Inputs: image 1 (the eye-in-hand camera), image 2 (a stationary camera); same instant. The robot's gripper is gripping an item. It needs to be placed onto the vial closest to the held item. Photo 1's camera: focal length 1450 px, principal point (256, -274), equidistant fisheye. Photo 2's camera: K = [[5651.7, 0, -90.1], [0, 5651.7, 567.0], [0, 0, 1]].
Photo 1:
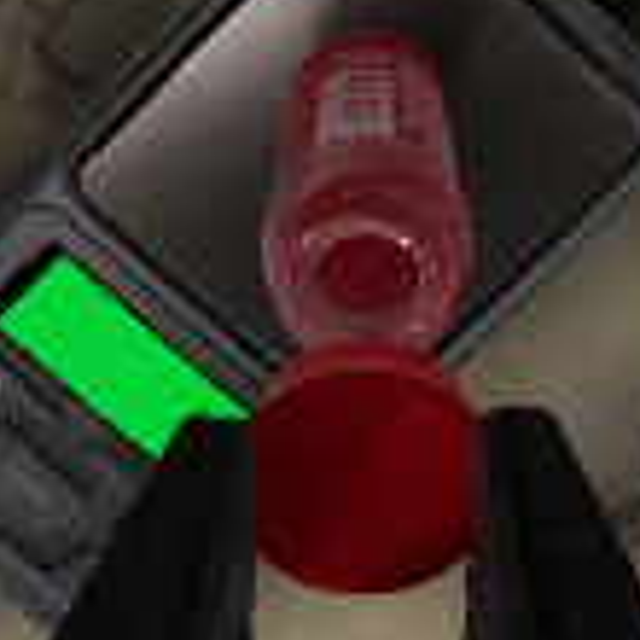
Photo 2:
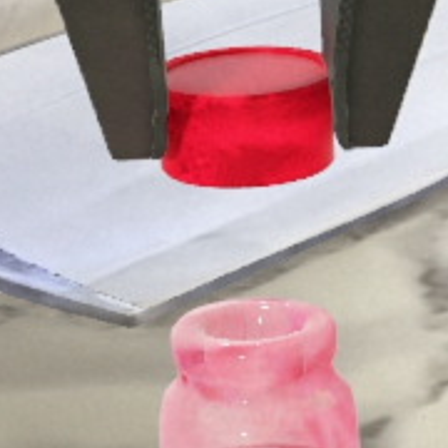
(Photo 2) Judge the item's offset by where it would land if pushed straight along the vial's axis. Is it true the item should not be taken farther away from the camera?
No
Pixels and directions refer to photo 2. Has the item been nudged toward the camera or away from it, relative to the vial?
Toward it
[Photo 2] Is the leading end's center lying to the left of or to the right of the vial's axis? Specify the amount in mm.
right, 0.3 mm
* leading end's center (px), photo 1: (364, 433)
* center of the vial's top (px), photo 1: (365, 287)
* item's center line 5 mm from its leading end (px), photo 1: (364, 464)
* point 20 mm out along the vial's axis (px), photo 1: (364, 392)
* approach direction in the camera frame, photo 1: [0.08, 0.00, 1.00]
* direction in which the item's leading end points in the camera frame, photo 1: [0.08, 0.02, 1.00]
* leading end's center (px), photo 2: (248, 164)
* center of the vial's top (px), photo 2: (253, 321)
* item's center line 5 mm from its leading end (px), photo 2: (245, 112)
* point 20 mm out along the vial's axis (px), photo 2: (242, 118)
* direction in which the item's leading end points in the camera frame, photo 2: [0.07, 0.94, 0.34]
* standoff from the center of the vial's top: 17.1 mm
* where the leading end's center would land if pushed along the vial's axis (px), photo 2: (257, 339)
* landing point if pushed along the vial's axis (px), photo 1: (365, 340)
